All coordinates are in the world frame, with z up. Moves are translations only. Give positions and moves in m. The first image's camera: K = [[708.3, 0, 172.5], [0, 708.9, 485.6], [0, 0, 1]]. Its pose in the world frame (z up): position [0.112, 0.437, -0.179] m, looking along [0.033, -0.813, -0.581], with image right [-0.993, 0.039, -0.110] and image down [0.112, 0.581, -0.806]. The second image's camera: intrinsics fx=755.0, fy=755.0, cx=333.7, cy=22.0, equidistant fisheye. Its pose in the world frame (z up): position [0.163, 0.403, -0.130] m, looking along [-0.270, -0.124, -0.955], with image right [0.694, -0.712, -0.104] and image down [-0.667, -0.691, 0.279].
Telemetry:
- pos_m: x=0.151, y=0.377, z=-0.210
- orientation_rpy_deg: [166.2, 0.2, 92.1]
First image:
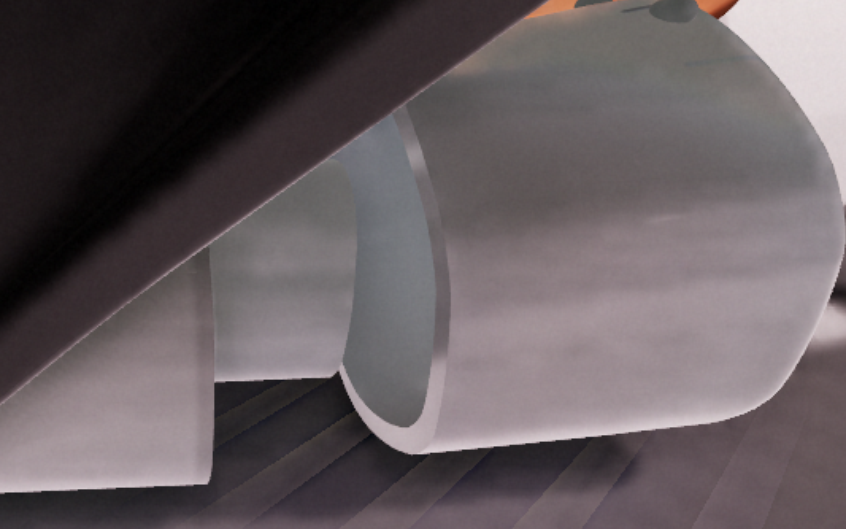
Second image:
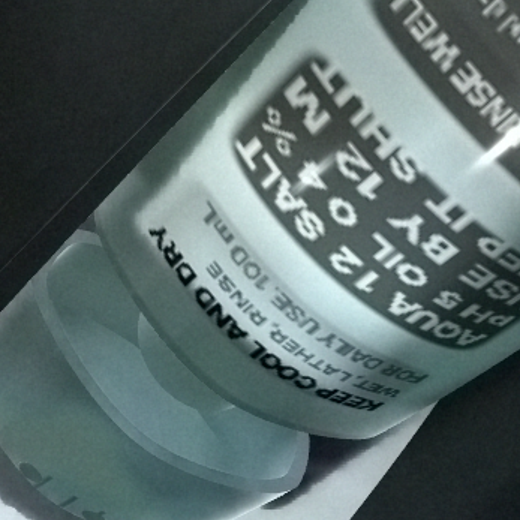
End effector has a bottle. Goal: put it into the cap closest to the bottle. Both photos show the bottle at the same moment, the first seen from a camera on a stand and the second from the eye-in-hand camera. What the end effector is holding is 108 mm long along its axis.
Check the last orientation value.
[166.2, 0.2, 92.1]
